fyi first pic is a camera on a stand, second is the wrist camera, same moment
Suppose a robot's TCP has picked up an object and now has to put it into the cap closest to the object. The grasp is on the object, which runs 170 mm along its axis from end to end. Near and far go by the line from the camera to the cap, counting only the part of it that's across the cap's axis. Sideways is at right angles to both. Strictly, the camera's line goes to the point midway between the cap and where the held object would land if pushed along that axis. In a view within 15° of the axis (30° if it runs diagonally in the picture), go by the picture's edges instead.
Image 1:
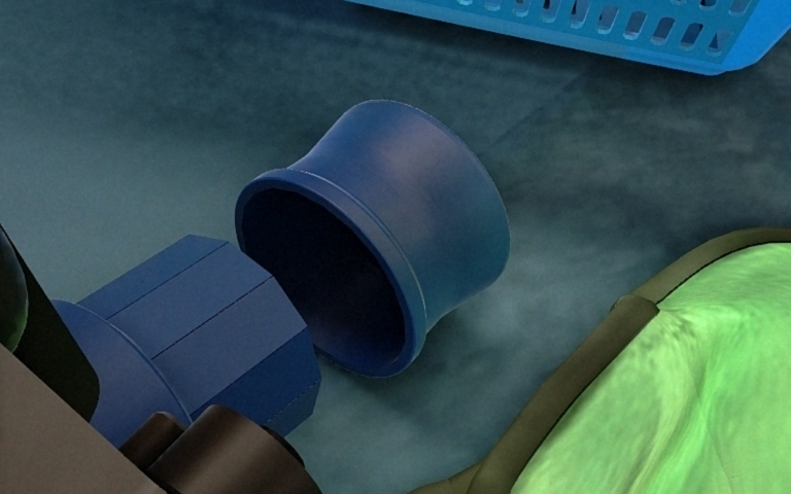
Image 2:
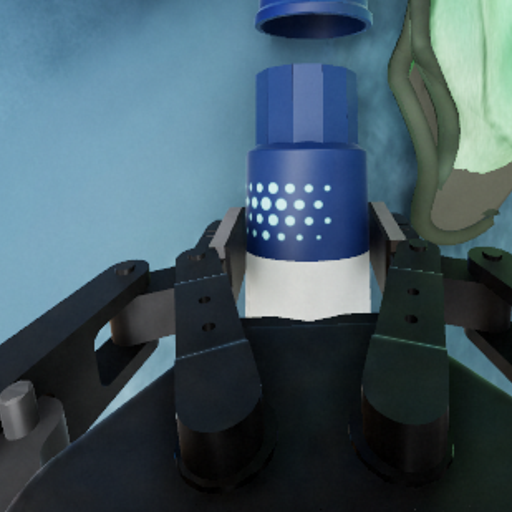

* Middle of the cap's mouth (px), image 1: (320, 281)
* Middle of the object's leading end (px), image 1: (237, 332)
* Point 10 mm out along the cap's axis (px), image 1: (285, 311)
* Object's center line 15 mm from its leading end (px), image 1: (179, 373)
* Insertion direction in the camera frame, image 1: [0.63, -0.55, 0.55]
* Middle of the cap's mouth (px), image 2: (313, 28)
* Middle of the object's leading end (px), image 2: (306, 77)
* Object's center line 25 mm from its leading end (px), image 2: (306, 137)
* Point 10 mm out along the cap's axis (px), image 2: (313, 52)
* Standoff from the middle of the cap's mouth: 20.0 mm
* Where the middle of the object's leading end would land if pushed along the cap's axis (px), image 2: (305, 28)
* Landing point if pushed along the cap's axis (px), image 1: (309, 273)
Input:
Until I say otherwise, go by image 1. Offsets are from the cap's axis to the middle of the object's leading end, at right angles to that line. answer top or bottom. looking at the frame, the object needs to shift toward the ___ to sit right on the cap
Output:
bottom
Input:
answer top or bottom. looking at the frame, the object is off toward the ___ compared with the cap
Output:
top
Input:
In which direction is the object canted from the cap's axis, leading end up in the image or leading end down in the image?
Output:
Down
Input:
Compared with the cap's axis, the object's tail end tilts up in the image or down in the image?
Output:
Up
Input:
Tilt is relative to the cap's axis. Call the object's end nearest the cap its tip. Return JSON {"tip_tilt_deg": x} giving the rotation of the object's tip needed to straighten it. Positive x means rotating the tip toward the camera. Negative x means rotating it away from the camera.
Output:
{"tip_tilt_deg": 8}
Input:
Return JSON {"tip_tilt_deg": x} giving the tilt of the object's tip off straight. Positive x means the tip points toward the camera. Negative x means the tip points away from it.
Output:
{"tip_tilt_deg": -8}
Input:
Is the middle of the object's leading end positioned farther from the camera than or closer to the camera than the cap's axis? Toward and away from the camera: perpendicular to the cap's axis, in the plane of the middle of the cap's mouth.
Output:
Farther
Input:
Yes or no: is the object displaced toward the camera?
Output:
No
